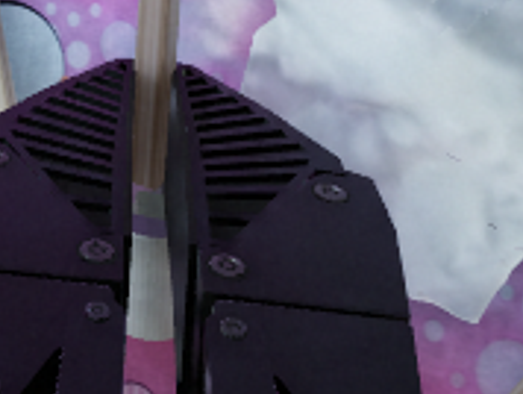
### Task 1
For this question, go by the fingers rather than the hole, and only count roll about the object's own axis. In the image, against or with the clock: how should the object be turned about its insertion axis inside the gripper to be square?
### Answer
against the clock
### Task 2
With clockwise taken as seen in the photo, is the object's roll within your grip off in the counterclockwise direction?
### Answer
No
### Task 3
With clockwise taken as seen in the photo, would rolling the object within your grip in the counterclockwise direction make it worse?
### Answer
No
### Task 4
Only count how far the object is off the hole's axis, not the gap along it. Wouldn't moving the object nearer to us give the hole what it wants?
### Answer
Yes
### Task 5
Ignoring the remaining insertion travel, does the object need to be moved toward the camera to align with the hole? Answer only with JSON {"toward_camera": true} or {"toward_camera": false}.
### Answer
{"toward_camera": true}
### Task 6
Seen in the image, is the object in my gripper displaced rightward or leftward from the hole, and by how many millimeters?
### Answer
Leftward, 2 mm
